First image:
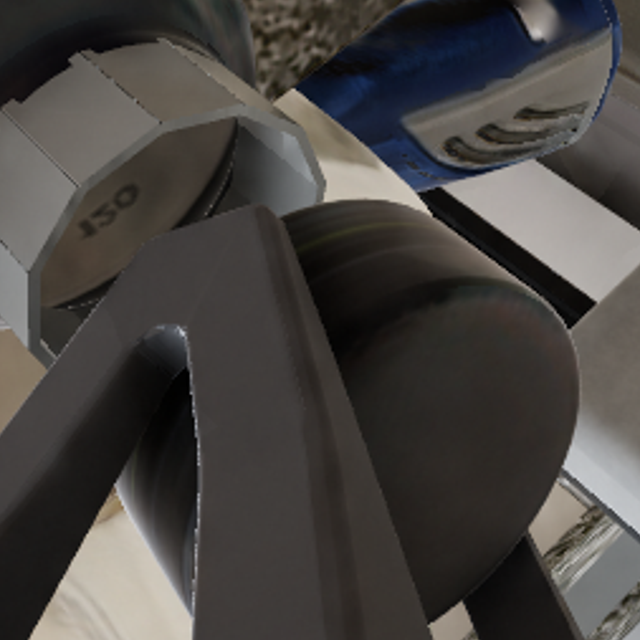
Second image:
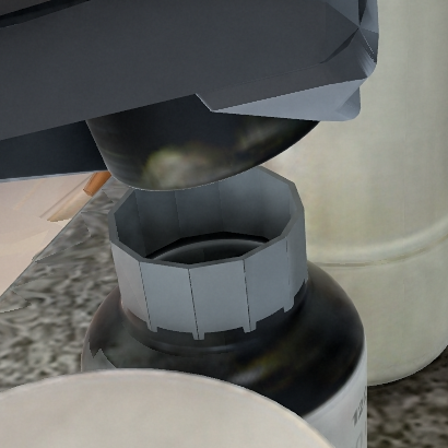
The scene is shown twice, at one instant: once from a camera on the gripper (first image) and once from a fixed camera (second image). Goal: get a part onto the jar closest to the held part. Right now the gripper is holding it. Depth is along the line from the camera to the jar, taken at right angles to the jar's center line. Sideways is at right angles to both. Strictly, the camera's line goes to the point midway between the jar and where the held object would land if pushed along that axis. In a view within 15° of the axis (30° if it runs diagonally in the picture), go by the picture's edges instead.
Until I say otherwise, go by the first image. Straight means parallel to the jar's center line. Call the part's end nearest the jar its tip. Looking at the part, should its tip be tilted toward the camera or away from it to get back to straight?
toward
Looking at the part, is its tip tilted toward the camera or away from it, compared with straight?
away
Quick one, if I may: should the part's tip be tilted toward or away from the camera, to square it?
Toward
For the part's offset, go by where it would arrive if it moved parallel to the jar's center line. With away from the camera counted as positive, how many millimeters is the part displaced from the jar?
6 mm
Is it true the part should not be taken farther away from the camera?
Yes
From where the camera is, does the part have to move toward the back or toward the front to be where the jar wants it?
front
